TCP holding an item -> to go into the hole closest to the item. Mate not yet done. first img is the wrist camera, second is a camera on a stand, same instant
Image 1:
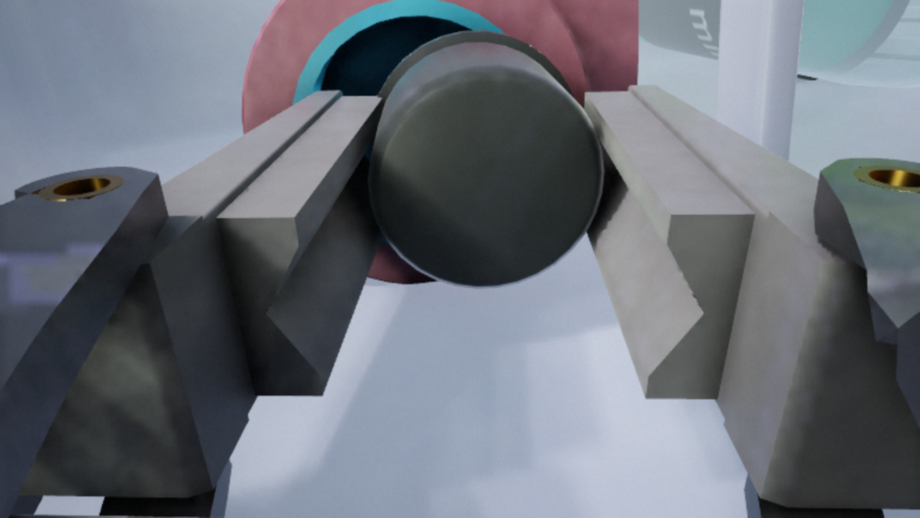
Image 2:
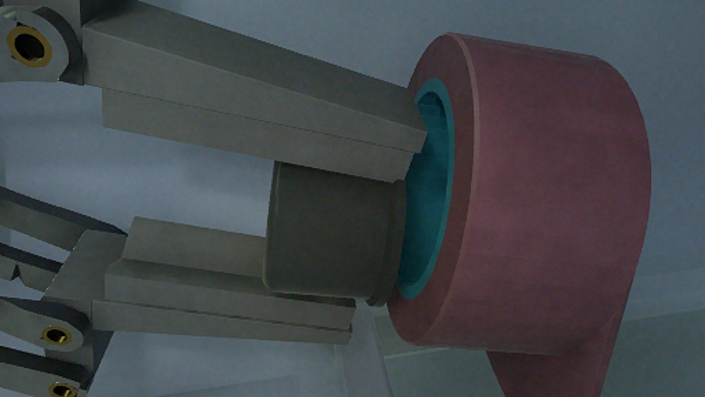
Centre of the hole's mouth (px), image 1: x=419, y=135
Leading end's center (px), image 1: x=474, y=140
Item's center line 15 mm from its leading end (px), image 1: x=481, y=166
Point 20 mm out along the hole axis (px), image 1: x=418, y=169
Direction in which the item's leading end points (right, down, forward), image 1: [-0.06, -0.46, 0.89]
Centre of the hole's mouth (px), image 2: x=415, y=188
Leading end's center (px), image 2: x=384, y=223
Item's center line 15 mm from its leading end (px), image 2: x=319, y=216
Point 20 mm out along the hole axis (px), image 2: x=324, y=178
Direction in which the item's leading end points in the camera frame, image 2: [0.99, 0.10, 0.13]
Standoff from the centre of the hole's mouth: 4.7 mm
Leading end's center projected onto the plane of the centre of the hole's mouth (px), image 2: x=404, y=225
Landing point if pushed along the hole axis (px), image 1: x=472, y=133
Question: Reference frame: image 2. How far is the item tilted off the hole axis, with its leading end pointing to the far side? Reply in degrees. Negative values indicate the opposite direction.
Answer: 0
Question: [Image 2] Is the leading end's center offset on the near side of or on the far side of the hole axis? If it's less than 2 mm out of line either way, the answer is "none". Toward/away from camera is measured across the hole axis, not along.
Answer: Far side
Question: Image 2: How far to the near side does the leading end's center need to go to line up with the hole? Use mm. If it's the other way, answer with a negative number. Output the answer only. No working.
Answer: +5.4
